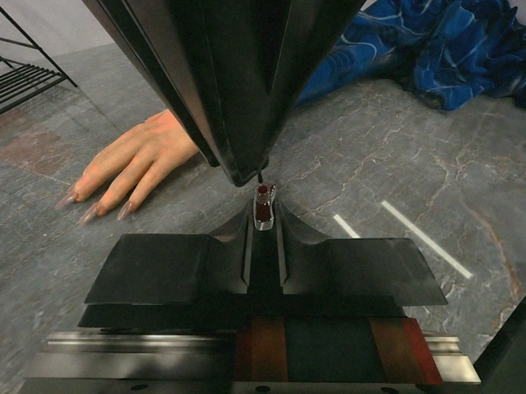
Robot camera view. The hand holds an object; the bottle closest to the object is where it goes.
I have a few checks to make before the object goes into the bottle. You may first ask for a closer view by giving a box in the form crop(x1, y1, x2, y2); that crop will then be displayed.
crop(210, 120, 310, 220)
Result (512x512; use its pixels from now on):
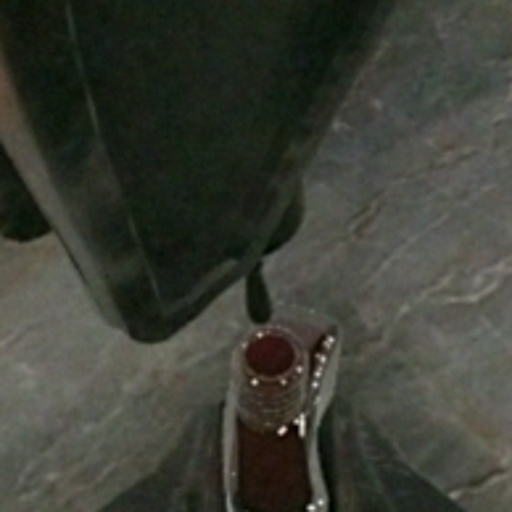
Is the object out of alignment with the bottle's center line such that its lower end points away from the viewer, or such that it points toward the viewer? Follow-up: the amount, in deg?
4° away
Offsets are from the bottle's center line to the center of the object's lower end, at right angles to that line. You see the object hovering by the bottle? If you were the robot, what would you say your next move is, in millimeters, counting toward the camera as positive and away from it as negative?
+1 mm
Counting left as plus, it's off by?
1 mm
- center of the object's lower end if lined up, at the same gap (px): [268, 323]
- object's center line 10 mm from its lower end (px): [253, 277]
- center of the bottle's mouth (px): [270, 355]
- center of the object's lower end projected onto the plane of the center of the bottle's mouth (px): [262, 348]
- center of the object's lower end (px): [261, 316]
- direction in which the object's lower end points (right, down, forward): [0.09, 0.41, 0.91]
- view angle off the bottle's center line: 31°
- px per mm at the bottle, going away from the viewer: 5.7
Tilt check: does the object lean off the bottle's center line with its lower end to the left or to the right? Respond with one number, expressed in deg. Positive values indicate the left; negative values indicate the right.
-4
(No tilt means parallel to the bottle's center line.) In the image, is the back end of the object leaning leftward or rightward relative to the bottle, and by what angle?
Leftward, 4°
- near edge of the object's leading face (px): [261, 328]
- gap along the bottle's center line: 9 mm
